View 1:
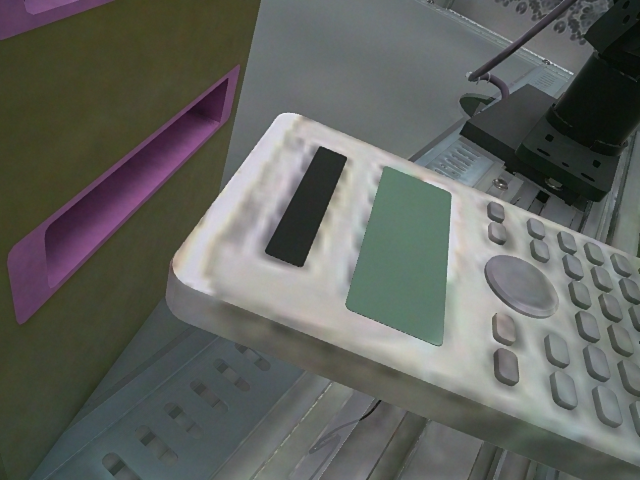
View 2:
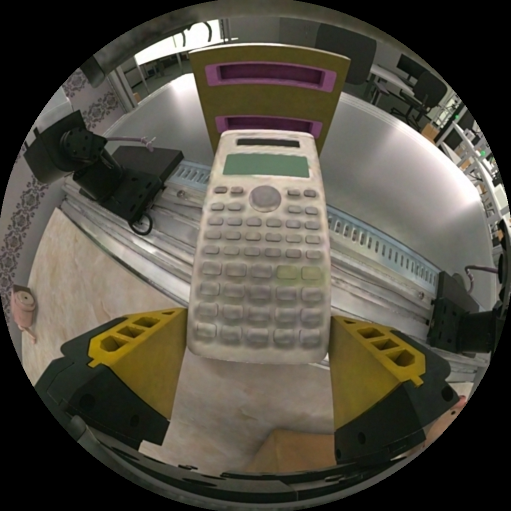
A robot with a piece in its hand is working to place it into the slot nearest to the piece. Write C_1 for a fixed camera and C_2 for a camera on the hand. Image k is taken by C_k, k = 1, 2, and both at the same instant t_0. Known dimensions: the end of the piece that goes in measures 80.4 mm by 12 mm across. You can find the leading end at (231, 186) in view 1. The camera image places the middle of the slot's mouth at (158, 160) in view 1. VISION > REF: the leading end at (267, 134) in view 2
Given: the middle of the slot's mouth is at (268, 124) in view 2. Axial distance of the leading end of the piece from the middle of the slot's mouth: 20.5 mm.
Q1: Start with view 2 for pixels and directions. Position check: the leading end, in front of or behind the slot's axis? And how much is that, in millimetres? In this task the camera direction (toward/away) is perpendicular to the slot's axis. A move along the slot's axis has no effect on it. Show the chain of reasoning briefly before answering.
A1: View 2: leading end at (267, 134), slot at (268, 124)
View 1: leading end at (231, 186), slot at (158, 160)
Let g be the gap along the axis, d the offset away from view 2's camera, and s the offset to the right in view 2
s ≈ -0.3 mm
In view 2 it looks 9.4 mm out along the axis: 0.52 g + 0.85 d = 9.4
In view 1 it looks 18.8 mm out along the axis: 0.94 g + 0.21 d + 0.28 s = 18.8
Solving: g = 20.4 mm, d = -1.4 mm
Answer: In front, 1.4 mm

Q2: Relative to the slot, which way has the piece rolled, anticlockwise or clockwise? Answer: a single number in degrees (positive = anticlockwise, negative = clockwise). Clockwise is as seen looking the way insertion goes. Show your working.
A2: Across its leading end, its midline runs from (226, 134) to (308, 137)
Matched to the slot, that would run from (226, 134) to (308, 138)
So it's rolled about 1° anticlockwise
Answer: 1

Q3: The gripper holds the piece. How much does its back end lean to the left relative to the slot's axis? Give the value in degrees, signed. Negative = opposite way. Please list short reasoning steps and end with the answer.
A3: Leading end at (267, 134)
50 mm back along its center line: (266, 172)
If it were straight, that would be at (265, 172)
The difference has a component of 1.1 px to the right
At about 1.38 px/mm, that's 1.1 / 1.38 = 0.8 mm
Its back end leans asin(0.8 / 50) = 1° that way, so its leading end points to the left
Answer: -1
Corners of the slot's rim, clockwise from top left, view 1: (43, 229), (229, 76), (220, 123), (49, 291)
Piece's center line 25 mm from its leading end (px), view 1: (320, 223)
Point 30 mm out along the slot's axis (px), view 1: (264, 205)
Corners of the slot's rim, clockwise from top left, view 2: (223, 117), (313, 122), (310, 136), (226, 131)
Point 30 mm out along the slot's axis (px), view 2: (267, 141)
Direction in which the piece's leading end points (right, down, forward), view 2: [0.06, -0.96, 0.28]
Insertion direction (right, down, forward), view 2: [0.08, -0.96, 0.28]
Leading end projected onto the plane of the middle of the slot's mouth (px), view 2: (268, 123)
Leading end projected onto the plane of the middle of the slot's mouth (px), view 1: (158, 156)

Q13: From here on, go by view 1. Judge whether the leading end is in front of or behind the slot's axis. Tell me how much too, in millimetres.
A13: In front, 1.2 mm
